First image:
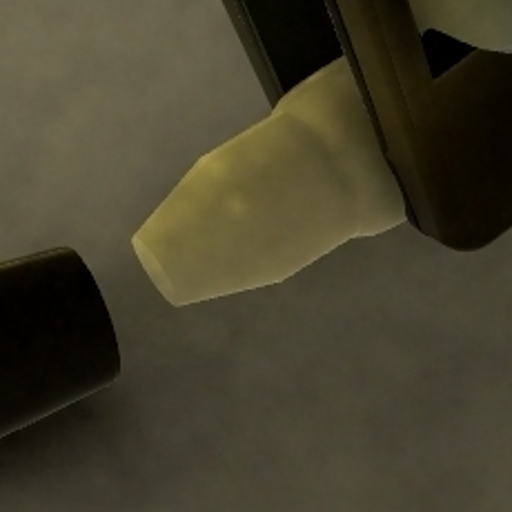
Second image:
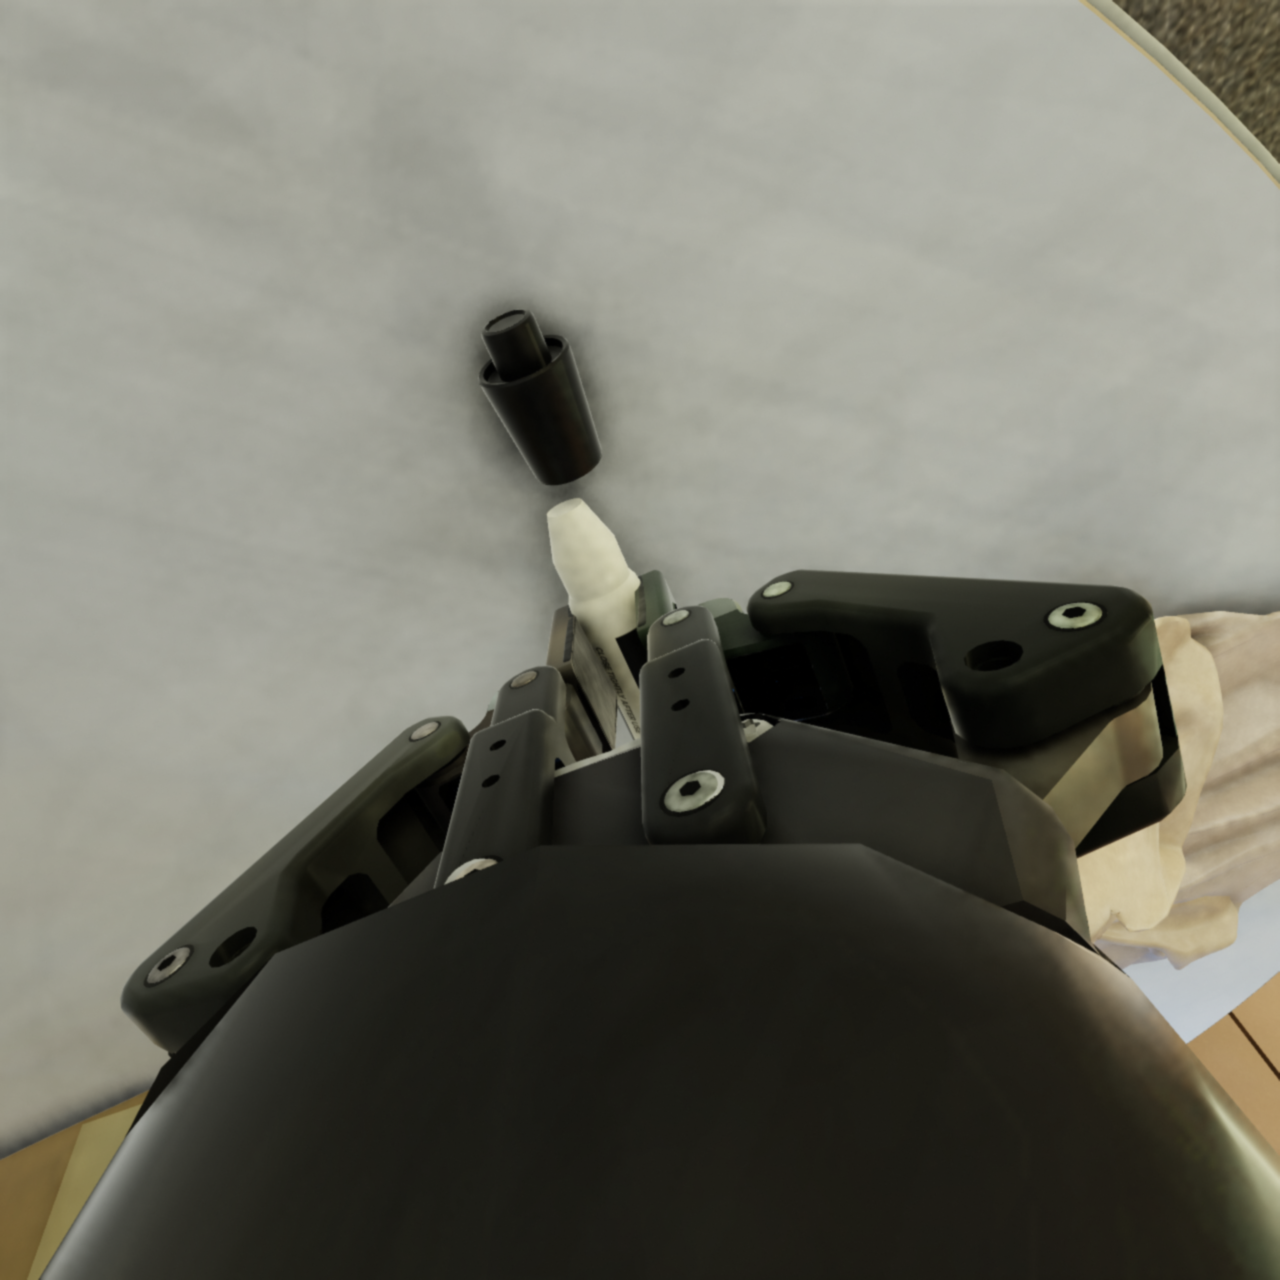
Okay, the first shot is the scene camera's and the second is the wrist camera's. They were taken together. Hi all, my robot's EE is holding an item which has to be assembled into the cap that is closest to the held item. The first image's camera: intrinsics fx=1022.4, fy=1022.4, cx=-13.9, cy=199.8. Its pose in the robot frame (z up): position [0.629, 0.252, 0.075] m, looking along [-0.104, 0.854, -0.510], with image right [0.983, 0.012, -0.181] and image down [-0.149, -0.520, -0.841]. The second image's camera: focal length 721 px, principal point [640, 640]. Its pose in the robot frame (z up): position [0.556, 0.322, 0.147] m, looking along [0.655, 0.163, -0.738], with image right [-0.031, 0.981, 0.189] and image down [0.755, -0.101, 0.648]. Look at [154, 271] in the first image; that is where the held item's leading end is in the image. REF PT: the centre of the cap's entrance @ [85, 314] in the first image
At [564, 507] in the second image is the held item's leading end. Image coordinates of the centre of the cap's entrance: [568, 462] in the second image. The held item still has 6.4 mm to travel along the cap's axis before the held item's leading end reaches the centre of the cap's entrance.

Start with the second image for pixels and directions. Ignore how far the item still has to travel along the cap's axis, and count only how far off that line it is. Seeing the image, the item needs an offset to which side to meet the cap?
The right
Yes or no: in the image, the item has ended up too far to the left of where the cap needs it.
Yes
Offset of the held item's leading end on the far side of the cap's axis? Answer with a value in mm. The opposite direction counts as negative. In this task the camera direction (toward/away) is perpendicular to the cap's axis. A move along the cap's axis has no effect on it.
-4.9
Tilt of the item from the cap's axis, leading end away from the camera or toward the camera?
Away
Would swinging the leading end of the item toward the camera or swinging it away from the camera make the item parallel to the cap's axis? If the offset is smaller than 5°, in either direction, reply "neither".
Toward
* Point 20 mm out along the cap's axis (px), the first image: [256, 251]
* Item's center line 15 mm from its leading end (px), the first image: [281, 193]
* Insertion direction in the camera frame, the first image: [-0.93, 0.31, -0.20]
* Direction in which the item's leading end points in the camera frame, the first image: [-0.86, 0.51, -0.09]
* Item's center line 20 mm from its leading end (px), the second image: [601, 587]
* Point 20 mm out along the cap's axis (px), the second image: [601, 536]
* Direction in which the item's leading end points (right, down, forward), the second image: [-0.36, -0.80, -0.48]
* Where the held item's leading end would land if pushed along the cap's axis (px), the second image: [552, 482]
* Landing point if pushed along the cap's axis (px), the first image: [95, 293]
